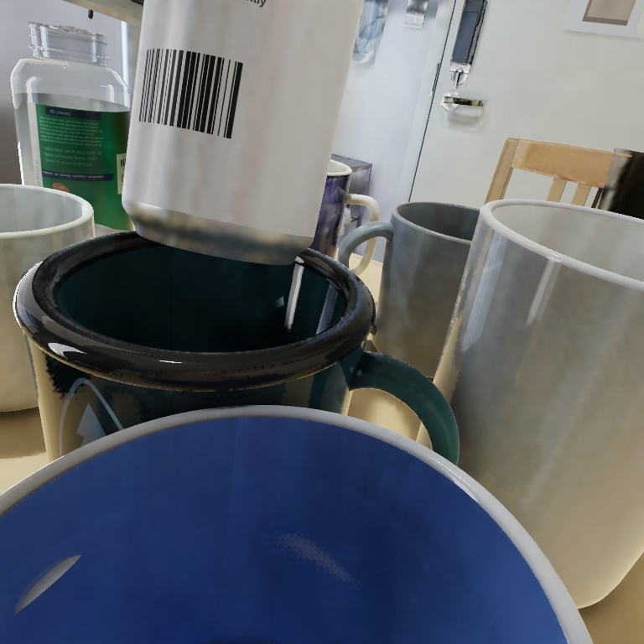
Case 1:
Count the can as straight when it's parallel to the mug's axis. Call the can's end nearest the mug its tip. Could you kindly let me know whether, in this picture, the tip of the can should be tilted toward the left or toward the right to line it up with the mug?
The tip should be tilted toward the right.
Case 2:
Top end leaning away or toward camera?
away
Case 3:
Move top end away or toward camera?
toward
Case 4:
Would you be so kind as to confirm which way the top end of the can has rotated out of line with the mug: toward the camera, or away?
Away
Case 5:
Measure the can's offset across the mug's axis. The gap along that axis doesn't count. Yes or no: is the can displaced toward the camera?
Yes
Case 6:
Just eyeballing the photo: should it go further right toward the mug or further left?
It should go further left.
